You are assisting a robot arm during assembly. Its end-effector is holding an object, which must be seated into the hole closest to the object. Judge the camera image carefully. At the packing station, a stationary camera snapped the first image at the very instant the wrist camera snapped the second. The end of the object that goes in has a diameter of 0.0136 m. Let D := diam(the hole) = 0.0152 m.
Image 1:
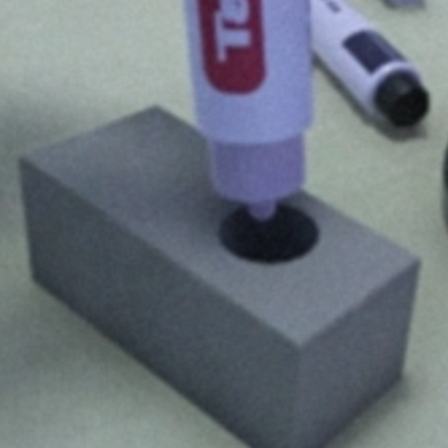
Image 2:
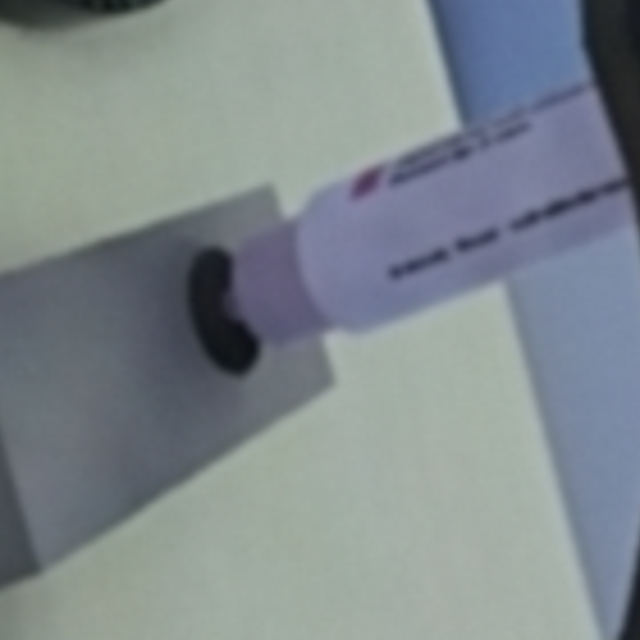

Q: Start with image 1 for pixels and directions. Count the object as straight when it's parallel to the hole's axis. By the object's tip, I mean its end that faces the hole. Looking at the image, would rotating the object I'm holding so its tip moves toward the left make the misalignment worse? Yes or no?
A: No
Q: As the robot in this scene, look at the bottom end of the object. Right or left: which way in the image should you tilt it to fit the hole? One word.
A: left
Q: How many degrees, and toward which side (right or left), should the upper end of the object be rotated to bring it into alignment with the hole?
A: 6° to the right
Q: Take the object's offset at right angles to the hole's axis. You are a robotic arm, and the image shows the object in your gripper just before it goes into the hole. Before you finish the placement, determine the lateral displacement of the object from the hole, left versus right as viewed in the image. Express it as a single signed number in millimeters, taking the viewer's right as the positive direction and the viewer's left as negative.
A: -1 mm
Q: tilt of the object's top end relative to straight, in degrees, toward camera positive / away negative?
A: -7°
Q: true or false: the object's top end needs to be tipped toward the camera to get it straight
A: true
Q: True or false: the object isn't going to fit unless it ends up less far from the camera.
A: True
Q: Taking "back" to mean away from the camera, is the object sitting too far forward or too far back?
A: too far back
